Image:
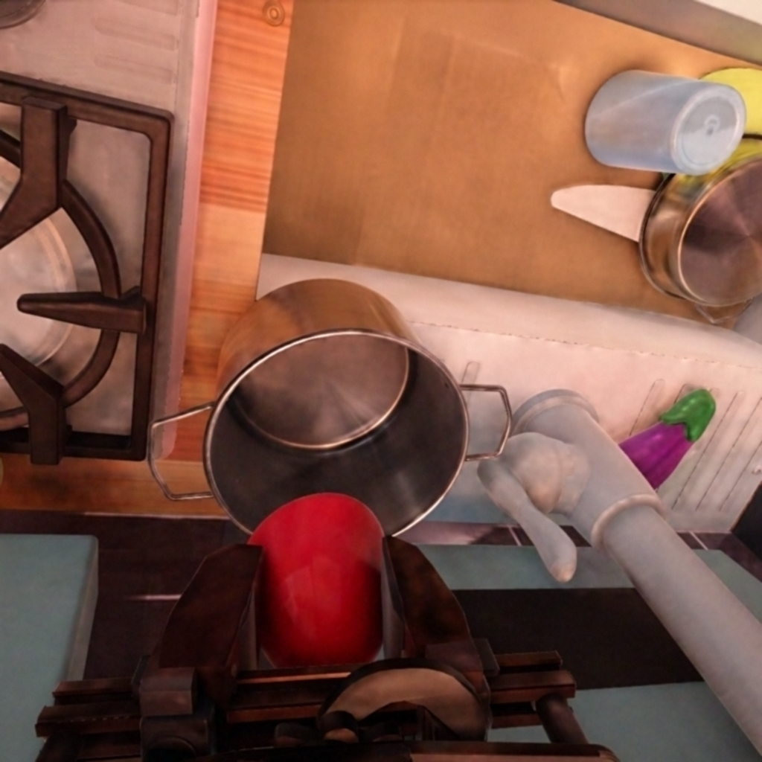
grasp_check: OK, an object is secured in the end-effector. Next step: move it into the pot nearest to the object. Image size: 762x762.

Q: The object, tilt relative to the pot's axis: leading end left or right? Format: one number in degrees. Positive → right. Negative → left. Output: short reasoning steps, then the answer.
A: Leading end at (313, 543)
30 mm back along its center line: (325, 628)
If it were straight, that would be at (326, 627)
The difference has a component of 1.3 px left
At about 4.02 px/mm, that's 1.3 / 4.02 = 0.3 mm
Its back end leans asin(0.3 / 30) = 1° that way, so its leading end points right
So: 1

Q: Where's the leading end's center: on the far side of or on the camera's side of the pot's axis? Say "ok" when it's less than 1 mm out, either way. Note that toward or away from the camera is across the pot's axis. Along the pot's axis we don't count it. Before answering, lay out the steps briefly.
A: Leading end at (313, 543), pot at (342, 453)
Gap along the axis ≈ 34.4 mm
Pushed straight in, it lands at (302, 473)
Its miss has a component of 10.6 px away from the camera
Scale that way ≈ 2.32 px/mm
Offset = 10.6 / 2.32 = 4.6 mm
So: Far side

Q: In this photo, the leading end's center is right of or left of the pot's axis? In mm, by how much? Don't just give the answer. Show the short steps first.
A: Leading end at (313, 543), pot at (342, 453)
Gap along the axis ≈ 34.4 mm
Pushed straight in, it lands at (302, 473)
Its miss has a component of 43.3 px left
Scale that way ≈ 2.9 px/mm
Offset = 43.3 / 2.9 = 14.9 mm
So: 14.9 mm left

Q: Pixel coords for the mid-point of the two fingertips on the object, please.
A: (318, 579)

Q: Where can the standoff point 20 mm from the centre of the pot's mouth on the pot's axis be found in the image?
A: (352, 489)

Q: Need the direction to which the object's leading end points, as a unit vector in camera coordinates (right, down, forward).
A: [-0.20, -0.48, 0.85]
